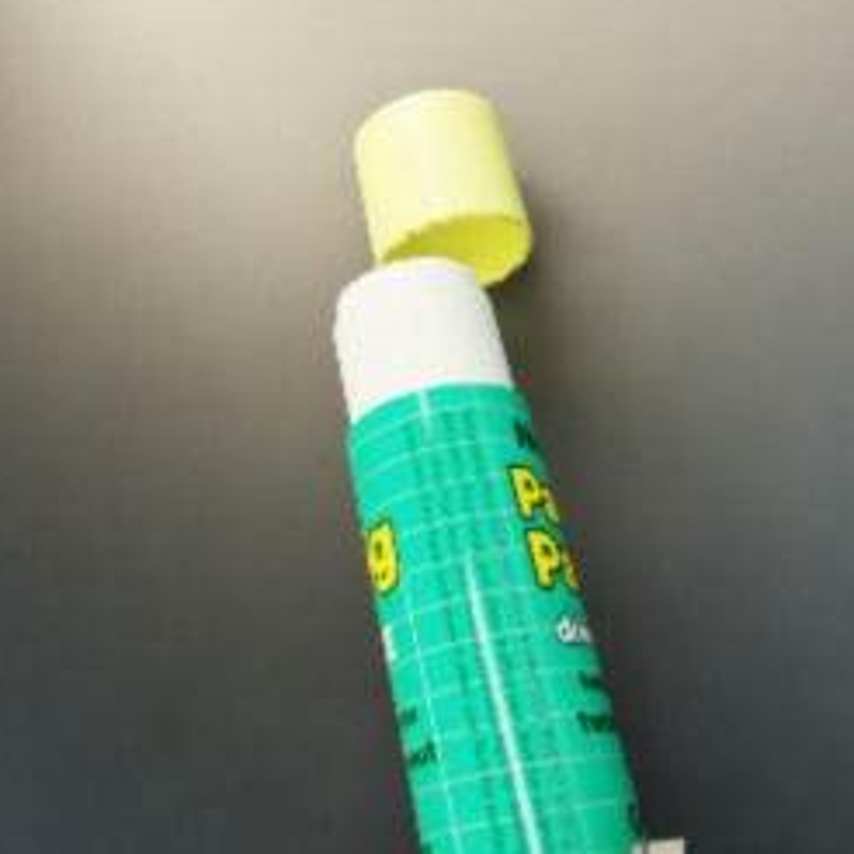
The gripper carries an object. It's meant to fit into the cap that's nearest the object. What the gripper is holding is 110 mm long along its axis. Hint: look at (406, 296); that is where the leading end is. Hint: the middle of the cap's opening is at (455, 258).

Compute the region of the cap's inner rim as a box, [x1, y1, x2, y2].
[384, 217, 526, 295]
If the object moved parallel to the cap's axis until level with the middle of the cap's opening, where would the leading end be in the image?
(390, 223)
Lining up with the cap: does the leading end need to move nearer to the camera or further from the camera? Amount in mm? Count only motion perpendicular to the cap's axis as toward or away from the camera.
further, 17.4 mm
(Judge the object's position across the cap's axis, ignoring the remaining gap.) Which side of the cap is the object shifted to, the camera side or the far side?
The camera side, 17.4 mm.
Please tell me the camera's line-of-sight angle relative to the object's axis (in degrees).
60°
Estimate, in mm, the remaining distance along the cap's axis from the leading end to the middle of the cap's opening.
15.3 mm
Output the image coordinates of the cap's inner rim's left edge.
(384, 275)
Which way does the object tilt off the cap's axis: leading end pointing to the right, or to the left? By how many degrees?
left, 1°
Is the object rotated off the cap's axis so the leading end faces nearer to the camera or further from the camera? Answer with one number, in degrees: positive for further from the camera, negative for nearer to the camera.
1
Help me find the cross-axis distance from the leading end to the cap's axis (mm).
20.1 mm
